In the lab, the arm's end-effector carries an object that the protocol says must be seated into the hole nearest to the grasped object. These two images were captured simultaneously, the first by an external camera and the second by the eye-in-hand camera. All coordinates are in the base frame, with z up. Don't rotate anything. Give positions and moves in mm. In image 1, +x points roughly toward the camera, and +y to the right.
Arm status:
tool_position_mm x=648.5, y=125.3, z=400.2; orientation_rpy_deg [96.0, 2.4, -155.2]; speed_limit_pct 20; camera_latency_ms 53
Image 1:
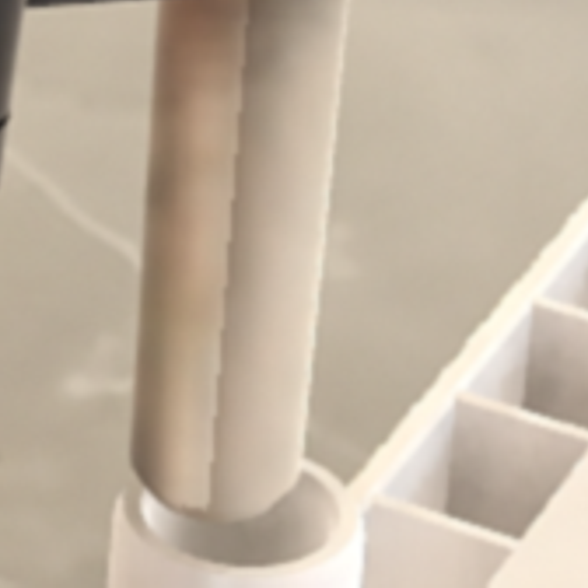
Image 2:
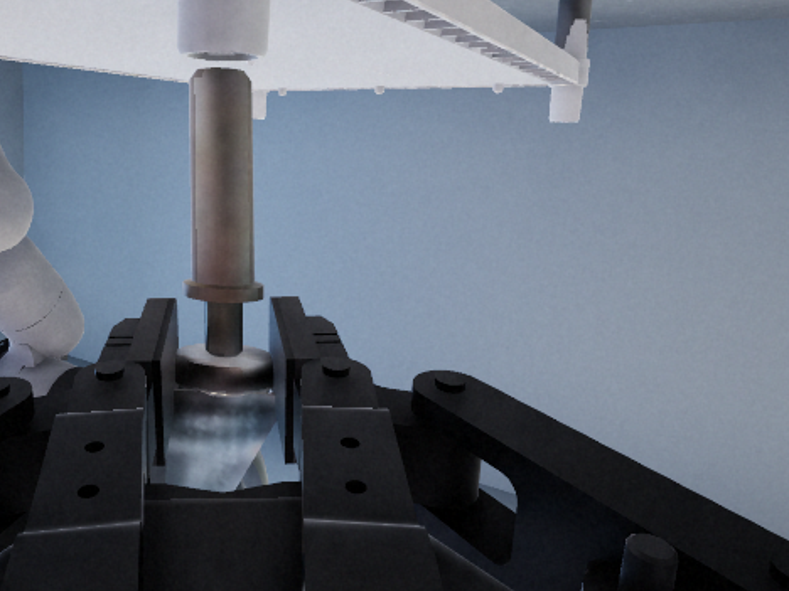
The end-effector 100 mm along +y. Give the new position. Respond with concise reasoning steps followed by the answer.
Now at x=648.5, y=125.3, z=400.2
Move by x=0.0, y=100.0, z=0.0
x: 648.5 + 0.0 = 648.5
y: 125.3 + 100.0 = 225.3
z: 400.2 + 0.0 = 400.2
Answer: x=648.5, y=225.3, z=400.2
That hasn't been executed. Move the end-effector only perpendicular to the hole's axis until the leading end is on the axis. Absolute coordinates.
x=646.8, y=128.1, z=400.2
